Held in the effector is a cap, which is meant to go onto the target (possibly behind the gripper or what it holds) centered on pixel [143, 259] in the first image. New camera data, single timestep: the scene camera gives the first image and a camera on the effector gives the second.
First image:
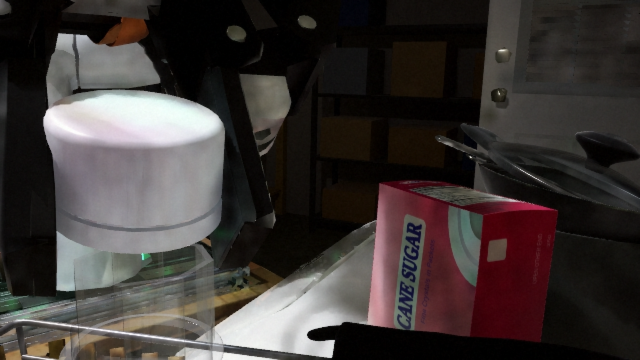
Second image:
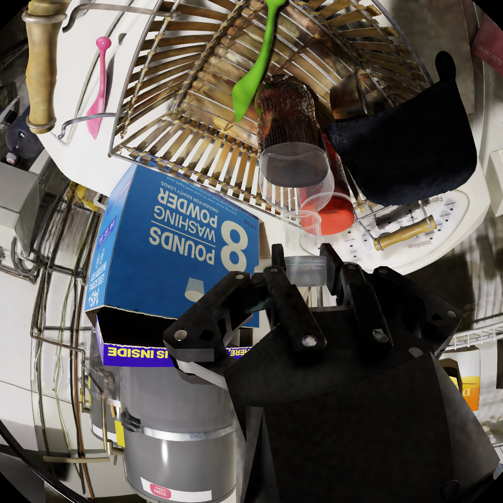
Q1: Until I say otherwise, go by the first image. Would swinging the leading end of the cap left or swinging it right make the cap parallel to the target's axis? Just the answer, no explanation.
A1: Right
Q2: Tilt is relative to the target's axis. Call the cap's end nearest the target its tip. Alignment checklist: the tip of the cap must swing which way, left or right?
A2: right
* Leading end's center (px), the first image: (137, 209)
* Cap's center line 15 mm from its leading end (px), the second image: (304, 279)
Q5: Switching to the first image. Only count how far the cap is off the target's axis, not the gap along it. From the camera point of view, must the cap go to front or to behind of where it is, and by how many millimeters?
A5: To front, 1 mm
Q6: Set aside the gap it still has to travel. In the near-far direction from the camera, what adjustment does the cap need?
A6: Move it nearer the camera.
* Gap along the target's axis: 10 mm
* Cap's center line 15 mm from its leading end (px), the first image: (139, 137)
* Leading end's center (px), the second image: (304, 257)
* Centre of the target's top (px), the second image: (303, 245)
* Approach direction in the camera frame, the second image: [0.03, -0.93, 0.37]
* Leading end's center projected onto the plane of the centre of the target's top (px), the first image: (139, 257)
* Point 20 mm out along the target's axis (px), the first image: (139, 157)
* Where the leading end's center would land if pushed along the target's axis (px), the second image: (303, 244)
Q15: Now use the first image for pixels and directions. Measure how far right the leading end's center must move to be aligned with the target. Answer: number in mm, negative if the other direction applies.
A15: +1
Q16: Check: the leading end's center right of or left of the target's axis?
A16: Left
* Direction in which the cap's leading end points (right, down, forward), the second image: [0.00, -0.99, 0.11]
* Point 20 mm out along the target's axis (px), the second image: (305, 272)
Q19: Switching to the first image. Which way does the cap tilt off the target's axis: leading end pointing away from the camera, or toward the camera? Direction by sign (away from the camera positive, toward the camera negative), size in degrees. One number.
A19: +15
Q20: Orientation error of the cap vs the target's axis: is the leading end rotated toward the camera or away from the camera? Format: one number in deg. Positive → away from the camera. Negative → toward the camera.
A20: +15
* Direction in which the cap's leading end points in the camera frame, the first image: [-0.16, 0.90, 0.41]
